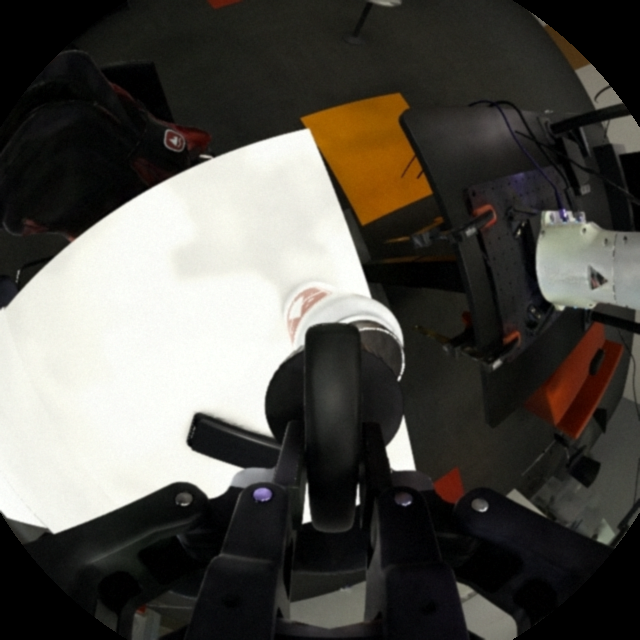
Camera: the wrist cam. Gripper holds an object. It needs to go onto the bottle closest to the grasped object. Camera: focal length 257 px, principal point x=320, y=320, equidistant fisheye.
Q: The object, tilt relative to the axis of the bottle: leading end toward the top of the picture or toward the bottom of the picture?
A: down
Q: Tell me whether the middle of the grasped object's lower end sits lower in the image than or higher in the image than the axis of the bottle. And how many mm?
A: lower, 2.9 mm
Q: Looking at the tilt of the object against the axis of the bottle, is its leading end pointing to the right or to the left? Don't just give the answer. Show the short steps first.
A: Leading end at x=334, y=395
50 mm back along its center line: x=333, y=446
If it were straight, that would be at x=363, y=452
The difference has a component of 30.0 px to the left
At about 2.52 px/mm, that's 30.0 / 2.52 = 11.9 mm
Its rear end leans asin(11.9 / 50) = 14° that way, so its leading end points to the right
Answer: right
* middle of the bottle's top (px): x=368, y=368
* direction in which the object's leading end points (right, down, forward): [0.06, -0.12, 0.99]
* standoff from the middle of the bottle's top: 26.9 mm
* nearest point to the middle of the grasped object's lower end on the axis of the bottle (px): x=383, y=385
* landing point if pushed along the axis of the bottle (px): x=325, y=376
